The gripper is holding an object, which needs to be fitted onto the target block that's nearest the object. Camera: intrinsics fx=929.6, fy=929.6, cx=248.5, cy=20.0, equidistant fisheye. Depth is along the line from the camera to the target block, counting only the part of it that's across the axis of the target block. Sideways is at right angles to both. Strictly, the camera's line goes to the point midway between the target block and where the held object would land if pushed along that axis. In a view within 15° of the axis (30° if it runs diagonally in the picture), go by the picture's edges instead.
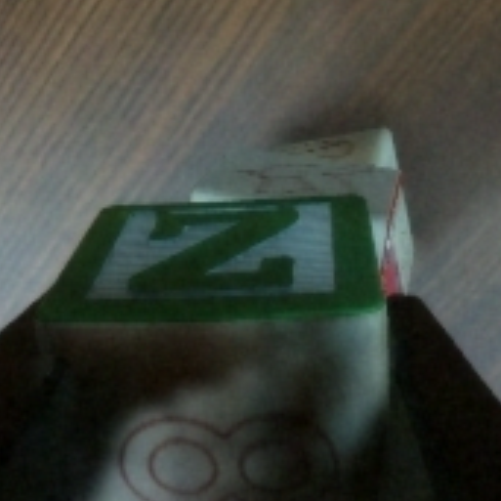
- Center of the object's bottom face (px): (241, 317)
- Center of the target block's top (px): (277, 295)
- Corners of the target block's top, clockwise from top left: (188, 189), (391, 220), (364, 394), (175, 359)
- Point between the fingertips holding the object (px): (241, 330)
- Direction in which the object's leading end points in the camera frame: [0.06, -0.14, 0.99]
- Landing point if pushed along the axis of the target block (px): (290, 232)
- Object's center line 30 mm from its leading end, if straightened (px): (165, 449)
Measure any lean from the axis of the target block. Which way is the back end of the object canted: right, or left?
It's canted right.
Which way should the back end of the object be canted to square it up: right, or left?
It should be canted left.
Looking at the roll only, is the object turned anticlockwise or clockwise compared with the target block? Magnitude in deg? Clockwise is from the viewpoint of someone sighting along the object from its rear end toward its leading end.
Anticlockwise, 9°
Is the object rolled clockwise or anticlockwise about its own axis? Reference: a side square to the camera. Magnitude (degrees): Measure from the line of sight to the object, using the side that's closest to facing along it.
Anticlockwise, 12°
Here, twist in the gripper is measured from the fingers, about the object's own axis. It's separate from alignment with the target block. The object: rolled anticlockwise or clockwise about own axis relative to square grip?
Anticlockwise
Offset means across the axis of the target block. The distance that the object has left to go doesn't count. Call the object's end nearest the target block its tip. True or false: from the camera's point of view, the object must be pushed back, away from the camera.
True
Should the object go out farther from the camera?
Yes
